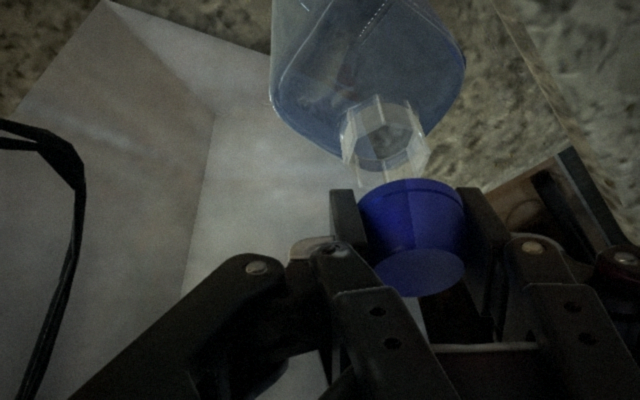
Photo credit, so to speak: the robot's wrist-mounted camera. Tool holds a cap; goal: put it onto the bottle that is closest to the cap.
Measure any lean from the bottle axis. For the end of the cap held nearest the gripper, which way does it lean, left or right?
left
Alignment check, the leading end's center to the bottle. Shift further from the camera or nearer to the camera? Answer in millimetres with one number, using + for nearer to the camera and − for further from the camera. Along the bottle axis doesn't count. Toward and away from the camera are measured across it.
10.8
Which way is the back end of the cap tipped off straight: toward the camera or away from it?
The back end is tipped away from the camera.
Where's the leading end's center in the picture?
(406, 210)
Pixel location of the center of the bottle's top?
(387, 159)
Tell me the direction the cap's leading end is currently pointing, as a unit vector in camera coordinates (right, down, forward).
[-0.03, -0.78, 0.62]
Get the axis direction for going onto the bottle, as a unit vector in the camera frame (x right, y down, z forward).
[-0.04, -0.60, 0.80]
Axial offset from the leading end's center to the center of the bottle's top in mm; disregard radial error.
12.7 mm
